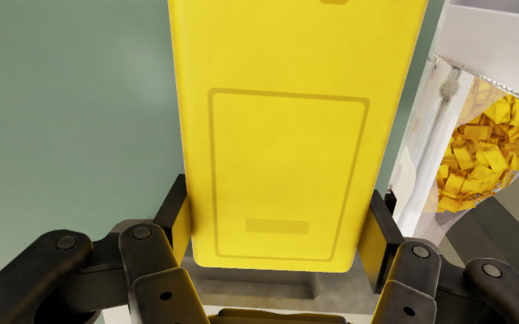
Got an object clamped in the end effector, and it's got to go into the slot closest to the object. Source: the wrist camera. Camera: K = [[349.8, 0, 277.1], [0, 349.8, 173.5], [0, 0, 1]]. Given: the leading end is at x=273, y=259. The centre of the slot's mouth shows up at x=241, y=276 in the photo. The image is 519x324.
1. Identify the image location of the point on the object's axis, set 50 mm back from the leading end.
x=281, y=166

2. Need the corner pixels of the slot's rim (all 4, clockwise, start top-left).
x=169, y=255, x=316, y=264, x=321, y=300, x=155, y=290

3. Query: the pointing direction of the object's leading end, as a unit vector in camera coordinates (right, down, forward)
[-0.07, 0.81, 0.58]

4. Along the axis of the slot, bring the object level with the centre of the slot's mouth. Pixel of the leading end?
x=270, y=281

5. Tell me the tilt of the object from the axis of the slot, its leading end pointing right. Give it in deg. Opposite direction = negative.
1

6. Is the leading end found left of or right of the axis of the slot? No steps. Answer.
Right

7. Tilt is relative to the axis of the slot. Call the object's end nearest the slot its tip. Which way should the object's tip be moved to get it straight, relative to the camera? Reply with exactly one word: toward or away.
toward

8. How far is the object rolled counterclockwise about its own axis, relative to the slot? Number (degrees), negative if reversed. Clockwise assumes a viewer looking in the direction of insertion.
1

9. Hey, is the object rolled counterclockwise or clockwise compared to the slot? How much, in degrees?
Counterclockwise, 1°

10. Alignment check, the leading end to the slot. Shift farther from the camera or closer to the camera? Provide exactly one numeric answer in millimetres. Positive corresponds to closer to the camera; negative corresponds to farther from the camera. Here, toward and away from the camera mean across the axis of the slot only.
-2.1

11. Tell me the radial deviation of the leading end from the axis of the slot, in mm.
13.8 mm
